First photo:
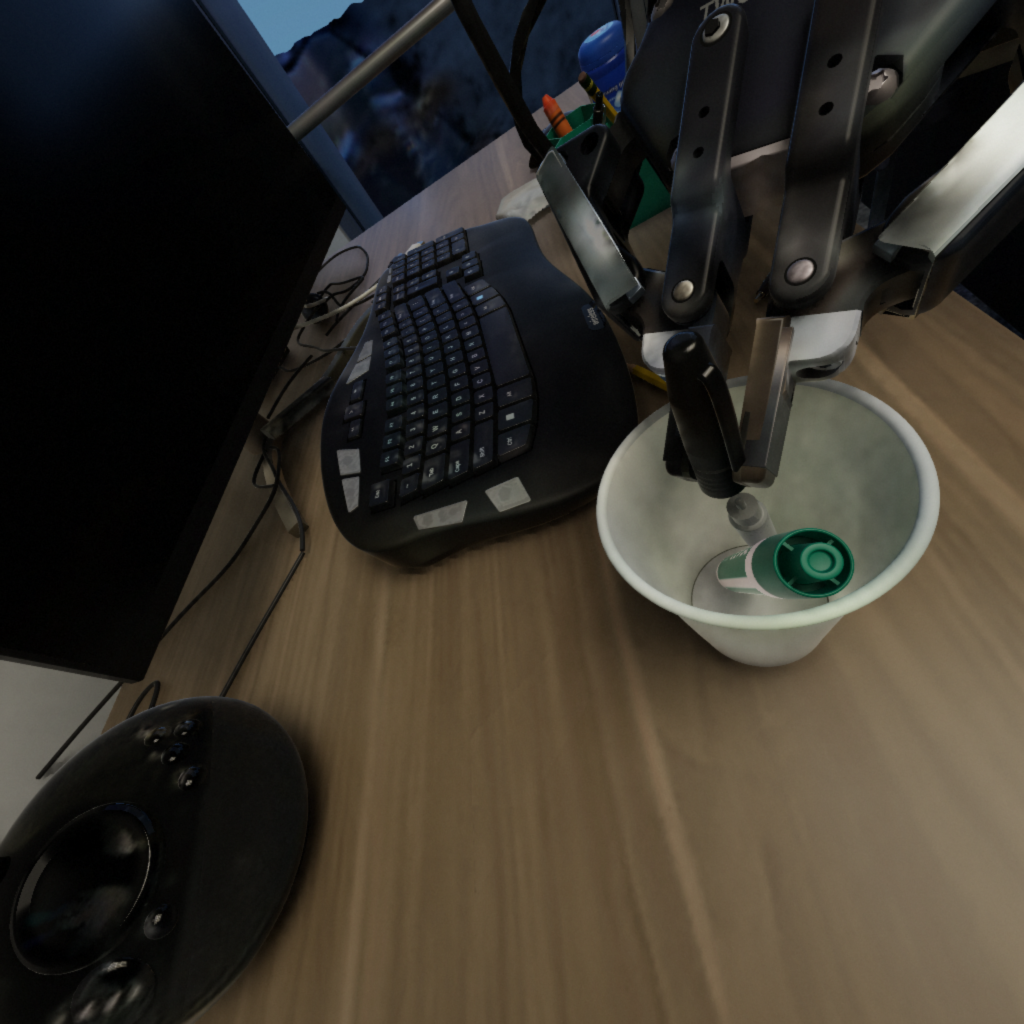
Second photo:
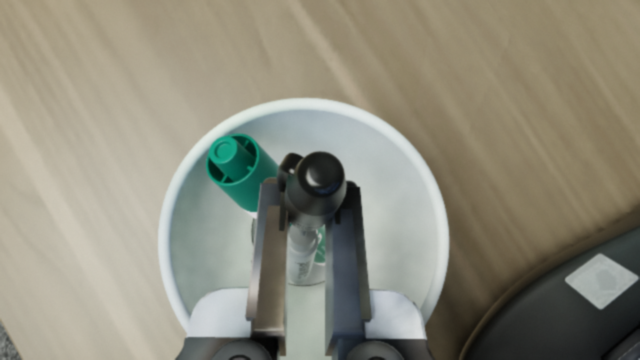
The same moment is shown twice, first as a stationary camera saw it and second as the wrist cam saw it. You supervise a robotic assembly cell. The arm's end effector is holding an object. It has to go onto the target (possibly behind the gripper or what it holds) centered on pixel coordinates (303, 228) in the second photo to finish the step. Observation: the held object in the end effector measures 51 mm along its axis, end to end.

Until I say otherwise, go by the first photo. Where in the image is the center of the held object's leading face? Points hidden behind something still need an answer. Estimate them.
x=722, y=478
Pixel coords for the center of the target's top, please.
x=739, y=499
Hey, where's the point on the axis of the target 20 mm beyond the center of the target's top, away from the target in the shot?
x=733, y=460
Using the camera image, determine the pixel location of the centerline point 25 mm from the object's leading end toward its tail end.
x=706, y=424
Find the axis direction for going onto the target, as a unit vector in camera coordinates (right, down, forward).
[0.46, 0.50, 0.73]
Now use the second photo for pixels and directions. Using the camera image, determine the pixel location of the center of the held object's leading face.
x=308, y=207
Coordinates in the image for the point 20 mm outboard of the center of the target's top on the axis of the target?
x=302, y=230
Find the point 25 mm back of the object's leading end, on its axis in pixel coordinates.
x=312, y=195
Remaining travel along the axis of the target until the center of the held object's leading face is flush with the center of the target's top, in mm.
20 mm
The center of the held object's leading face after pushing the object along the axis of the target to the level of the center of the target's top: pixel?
x=307, y=209
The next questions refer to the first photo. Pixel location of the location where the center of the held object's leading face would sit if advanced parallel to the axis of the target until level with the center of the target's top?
x=729, y=515
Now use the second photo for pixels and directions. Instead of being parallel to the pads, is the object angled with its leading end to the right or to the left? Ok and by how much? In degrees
0 degrees
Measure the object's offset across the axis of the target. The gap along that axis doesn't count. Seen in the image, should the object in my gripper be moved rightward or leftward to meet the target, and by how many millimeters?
Leftward, 1 mm
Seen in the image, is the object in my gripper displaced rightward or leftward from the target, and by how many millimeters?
Rightward, 1 mm
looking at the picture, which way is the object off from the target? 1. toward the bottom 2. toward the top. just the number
2
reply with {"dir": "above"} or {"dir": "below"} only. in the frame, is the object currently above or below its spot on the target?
{"dir": "above"}
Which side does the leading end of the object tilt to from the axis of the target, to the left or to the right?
Left
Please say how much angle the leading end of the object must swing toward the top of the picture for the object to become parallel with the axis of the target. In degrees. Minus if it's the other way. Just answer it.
5
